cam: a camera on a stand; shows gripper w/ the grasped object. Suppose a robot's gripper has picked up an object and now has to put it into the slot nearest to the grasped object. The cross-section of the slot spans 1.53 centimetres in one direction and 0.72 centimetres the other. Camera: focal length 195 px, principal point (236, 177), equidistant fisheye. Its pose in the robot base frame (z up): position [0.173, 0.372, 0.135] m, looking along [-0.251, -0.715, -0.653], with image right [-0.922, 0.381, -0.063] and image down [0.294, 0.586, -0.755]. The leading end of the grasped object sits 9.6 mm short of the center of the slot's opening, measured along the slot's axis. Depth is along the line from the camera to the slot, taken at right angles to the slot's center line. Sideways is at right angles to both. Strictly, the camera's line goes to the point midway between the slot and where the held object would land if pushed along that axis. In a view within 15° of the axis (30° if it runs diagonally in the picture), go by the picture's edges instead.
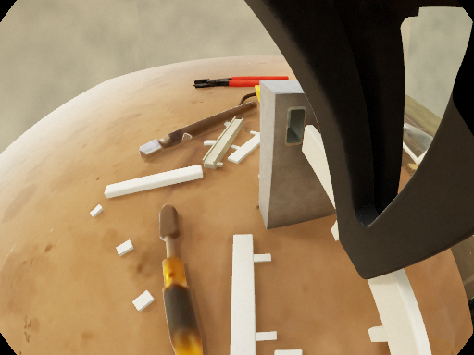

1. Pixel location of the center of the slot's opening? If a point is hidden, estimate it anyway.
(295, 126)
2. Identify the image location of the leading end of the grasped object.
(306, 137)
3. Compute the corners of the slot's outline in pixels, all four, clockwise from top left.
(288, 109), (305, 109), (301, 142), (286, 143)
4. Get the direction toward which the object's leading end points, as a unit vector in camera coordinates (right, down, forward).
[-0.15, -0.70, 0.69]
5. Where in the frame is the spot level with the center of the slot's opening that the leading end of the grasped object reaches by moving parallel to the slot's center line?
(296, 126)
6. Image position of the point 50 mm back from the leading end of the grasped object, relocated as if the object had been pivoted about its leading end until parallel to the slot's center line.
(393, 259)
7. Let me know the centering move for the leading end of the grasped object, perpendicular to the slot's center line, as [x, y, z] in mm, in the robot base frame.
[0.4, -0.1, -0.2]
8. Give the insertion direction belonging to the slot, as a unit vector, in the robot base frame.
[-0.24, -0.97, 0.00]
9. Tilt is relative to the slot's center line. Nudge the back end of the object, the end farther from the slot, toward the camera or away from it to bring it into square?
Toward the camera
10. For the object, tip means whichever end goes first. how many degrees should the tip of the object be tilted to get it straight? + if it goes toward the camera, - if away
-3°
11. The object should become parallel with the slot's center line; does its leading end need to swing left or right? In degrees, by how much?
left, 4°
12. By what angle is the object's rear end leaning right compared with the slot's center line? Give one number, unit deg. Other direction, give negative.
-4
